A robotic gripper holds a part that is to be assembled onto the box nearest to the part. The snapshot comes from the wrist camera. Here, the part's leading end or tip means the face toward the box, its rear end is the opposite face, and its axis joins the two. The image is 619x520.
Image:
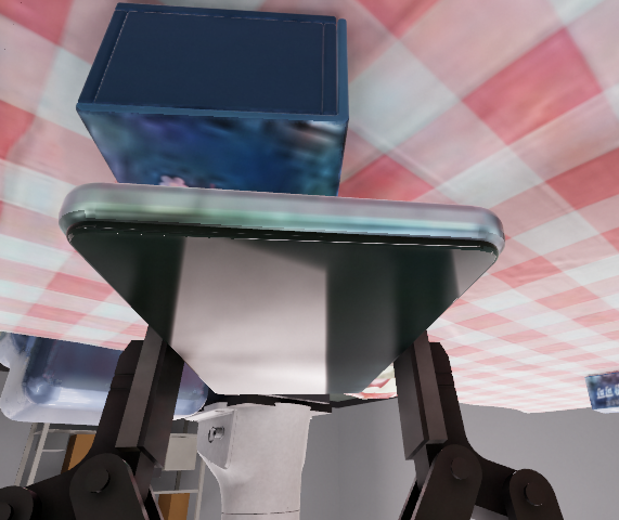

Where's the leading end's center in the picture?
(292, 331)
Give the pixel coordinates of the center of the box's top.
(248, 282)
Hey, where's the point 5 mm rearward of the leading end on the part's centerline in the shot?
(292, 346)
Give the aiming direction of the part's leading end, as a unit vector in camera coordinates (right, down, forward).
[-0.02, -0.90, 0.44]
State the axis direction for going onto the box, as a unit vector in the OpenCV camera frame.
[-0.02, -0.89, 0.46]
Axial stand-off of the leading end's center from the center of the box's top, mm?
20.6 mm
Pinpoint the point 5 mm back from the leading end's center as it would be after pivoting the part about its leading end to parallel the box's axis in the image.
(291, 346)
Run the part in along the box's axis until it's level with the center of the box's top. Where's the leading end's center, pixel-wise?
(294, 275)
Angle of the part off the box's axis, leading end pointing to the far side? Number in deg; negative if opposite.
-1
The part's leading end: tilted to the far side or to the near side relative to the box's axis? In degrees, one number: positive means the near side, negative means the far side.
1
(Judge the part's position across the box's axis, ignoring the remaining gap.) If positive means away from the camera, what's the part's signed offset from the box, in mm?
-8.7 mm
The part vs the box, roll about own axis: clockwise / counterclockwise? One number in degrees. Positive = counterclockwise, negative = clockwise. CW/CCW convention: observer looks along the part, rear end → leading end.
-1
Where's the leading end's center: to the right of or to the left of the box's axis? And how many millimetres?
16.1 mm right
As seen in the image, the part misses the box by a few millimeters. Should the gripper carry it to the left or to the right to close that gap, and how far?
To the left, 16.1 mm
